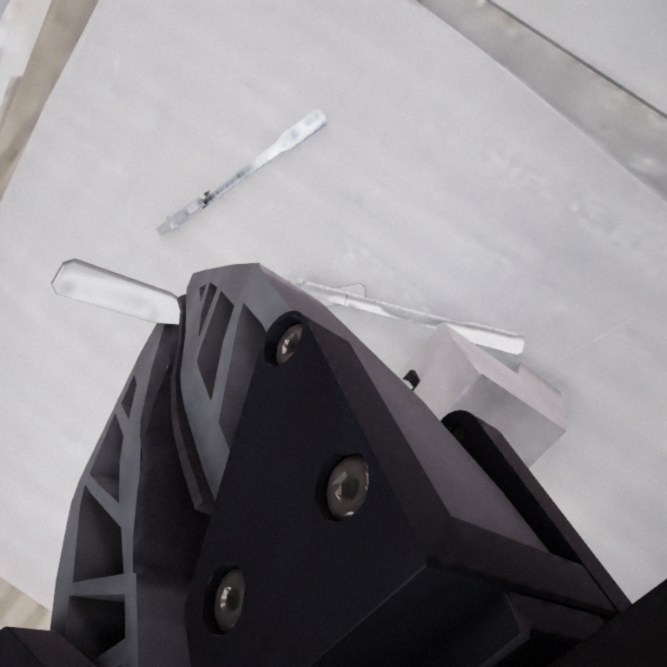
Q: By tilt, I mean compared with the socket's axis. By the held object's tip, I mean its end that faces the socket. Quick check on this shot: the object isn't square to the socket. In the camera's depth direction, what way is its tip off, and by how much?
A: Away from the camera, 22°
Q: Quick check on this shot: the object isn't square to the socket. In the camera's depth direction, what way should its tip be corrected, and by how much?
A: Toward the camera, 22°
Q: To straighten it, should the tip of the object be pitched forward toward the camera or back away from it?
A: The tip should be pitched forward toward the camera.
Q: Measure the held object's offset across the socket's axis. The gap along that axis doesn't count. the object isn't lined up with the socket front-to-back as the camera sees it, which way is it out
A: forward, toward the camera
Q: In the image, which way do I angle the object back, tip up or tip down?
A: Tip down
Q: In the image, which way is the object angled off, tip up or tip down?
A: Tip up
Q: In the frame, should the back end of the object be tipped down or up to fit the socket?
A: up
